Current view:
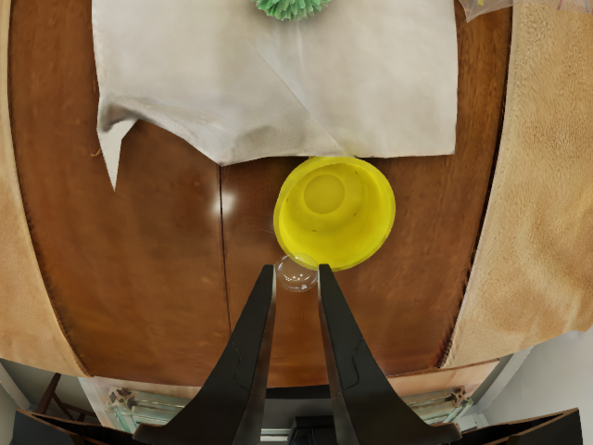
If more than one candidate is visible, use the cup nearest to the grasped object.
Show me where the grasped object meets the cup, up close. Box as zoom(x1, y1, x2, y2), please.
zoom(130, 100, 450, 420)
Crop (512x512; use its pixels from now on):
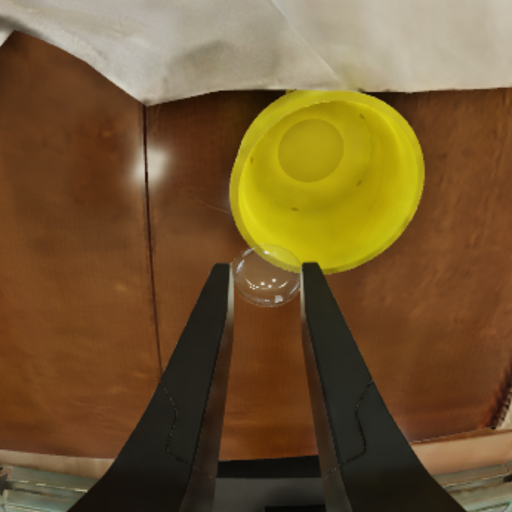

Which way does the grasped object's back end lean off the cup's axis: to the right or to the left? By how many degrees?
3° left

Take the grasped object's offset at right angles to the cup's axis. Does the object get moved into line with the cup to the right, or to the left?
right

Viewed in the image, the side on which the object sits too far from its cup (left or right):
Left

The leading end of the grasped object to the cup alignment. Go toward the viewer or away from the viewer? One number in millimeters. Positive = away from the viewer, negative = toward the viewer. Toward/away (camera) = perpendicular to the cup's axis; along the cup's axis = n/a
-4.7

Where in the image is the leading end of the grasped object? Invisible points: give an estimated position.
(266, 270)

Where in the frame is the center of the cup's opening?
(331, 191)

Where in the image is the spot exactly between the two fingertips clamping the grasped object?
(262, 271)

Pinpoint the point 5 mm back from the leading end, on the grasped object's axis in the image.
(267, 281)

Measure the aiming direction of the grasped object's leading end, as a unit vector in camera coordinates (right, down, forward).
[-0.05, -0.43, 0.90]

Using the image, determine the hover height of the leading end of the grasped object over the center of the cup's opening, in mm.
20.5

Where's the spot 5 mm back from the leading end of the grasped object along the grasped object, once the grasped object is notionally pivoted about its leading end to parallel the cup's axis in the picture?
(268, 281)

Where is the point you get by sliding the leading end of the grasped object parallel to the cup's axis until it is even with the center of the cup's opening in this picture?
(258, 231)
